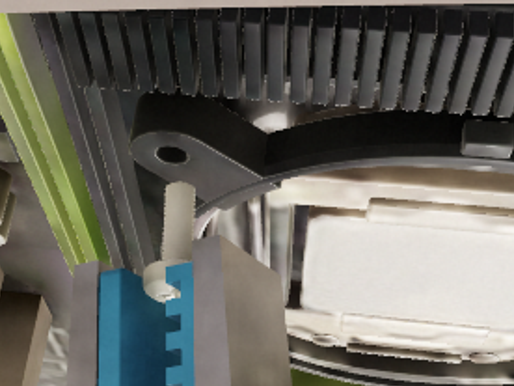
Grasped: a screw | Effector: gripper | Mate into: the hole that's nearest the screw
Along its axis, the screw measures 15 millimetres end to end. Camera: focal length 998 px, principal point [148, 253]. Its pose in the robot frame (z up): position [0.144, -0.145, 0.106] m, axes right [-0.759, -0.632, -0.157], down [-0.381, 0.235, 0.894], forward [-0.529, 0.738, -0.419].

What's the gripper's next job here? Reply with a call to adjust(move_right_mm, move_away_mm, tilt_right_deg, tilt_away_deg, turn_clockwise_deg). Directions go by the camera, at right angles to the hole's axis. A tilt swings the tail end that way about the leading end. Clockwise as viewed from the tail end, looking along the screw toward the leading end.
adjust(-1.8, 2.0, -6, 0, 0)

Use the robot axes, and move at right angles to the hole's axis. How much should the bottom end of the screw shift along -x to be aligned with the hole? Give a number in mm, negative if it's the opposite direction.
-0.3

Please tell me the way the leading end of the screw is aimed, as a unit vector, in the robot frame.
[0.09, 0.06, -0.99]

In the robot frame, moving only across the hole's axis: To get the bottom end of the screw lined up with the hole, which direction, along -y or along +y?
+y

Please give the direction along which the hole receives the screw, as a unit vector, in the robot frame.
[0.00, 0.00, -1.00]
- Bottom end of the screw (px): [180, 186]
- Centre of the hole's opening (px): [171, 155]
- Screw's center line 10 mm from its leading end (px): [177, 257]
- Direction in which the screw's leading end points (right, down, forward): [0.05, -0.91, 0.42]
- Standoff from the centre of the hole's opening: 5.5 mm
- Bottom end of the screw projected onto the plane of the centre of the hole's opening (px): [186, 150]
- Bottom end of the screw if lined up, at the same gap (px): [165, 191]
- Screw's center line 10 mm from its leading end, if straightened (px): [169, 256]
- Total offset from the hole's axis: 2.7 mm
